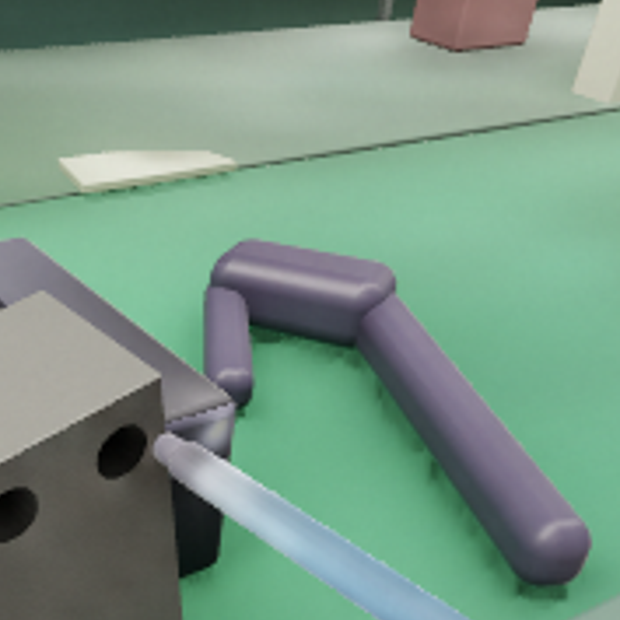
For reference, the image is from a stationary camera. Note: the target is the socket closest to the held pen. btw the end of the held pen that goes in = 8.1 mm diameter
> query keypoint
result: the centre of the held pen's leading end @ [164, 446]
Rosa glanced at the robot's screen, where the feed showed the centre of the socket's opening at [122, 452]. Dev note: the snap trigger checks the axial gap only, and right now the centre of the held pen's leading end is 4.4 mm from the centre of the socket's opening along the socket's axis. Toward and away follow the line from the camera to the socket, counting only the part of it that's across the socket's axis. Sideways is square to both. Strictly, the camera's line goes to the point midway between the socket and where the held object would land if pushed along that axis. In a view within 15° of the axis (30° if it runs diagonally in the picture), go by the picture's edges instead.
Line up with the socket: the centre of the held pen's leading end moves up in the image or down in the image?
Down
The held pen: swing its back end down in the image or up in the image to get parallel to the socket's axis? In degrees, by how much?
Down, 3 degrees
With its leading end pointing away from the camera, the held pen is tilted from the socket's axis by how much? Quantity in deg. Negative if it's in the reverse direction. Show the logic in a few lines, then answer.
If it were straight, the held pen would be seen about 52° from end-on
It's seen about 47° from end-on
Its back end leans 52 - 47 = 5° toward the camera, so its leading end points away from the camera
Answer: 5
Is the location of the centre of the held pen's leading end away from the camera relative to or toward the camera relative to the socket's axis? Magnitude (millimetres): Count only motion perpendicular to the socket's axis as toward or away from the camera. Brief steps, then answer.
Leading end at [164, 446], socket at [122, 452]
Gap along the axis ≈ 4.4 mm
Pushed straight in, it lands at [150, 435]
Its miss has a component of 11.6 px away from the camera
Scale that way ≈ 3.18 px/mm
Offset = 11.6 / 3.18 = 3.6 mm
Answer: Away, 3.6 mm
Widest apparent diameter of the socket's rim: 63 px
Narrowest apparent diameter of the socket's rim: 40 px
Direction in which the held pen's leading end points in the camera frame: [-0.59, -0.42, 0.69]
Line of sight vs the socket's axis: 50 degrees
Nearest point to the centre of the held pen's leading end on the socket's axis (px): [135, 463]
